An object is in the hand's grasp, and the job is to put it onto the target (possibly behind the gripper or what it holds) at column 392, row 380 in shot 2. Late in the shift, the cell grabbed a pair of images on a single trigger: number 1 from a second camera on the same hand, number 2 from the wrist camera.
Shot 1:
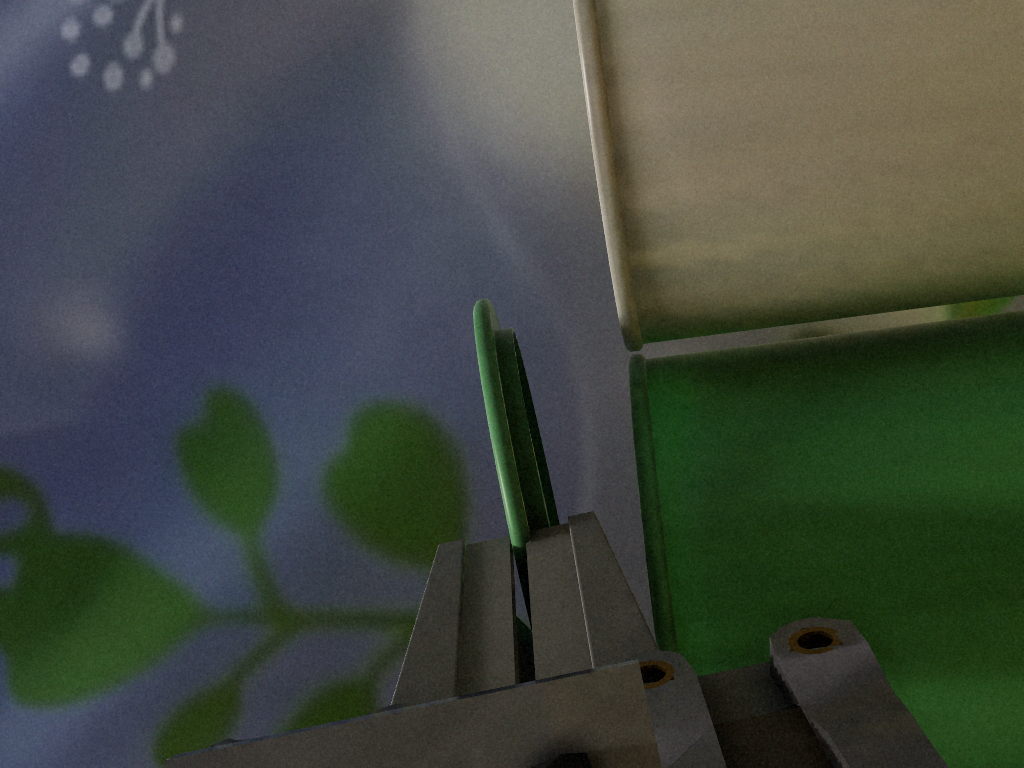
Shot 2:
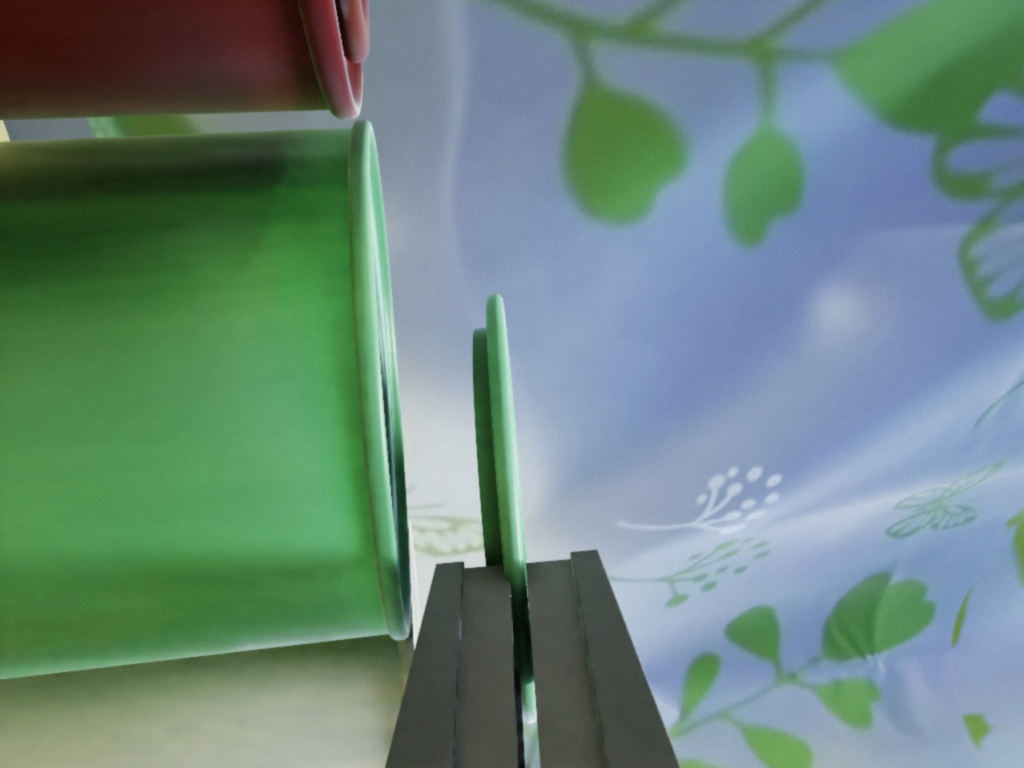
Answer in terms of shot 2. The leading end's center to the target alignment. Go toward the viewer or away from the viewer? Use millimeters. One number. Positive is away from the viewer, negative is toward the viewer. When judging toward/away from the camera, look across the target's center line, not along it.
-3.4
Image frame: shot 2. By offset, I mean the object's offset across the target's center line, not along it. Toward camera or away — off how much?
3.4 mm away from the camera.
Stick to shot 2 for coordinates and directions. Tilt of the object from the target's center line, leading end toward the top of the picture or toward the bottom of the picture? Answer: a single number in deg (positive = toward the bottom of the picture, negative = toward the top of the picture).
0
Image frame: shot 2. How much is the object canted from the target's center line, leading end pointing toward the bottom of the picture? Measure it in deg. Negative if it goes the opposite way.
0
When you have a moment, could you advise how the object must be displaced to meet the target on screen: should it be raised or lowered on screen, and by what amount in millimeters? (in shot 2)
Raised, 27.3 mm
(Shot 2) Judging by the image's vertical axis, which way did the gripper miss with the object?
Down
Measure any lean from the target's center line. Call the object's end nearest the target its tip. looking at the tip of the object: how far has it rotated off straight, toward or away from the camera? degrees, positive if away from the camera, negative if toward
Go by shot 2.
+7°
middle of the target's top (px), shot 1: (659, 595)
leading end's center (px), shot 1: (551, 507)
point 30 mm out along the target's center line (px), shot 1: (520, 609)
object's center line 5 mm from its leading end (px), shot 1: (527, 512)
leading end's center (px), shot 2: (490, 502)
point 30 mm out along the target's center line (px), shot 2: (533, 370)
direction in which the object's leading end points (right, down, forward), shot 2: [-1.00, 0.09, 0.01]
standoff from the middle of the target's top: 18.8 mm
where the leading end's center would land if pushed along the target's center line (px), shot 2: (402, 510)
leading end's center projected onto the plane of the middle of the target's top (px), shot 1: (644, 496)
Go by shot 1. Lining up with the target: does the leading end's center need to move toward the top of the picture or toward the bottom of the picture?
down
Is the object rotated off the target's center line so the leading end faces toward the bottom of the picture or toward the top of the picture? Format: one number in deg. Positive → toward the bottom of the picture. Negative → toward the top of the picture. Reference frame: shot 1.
-6
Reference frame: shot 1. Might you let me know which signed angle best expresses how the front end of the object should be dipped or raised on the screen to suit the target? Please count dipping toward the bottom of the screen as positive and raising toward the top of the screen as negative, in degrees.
+6°
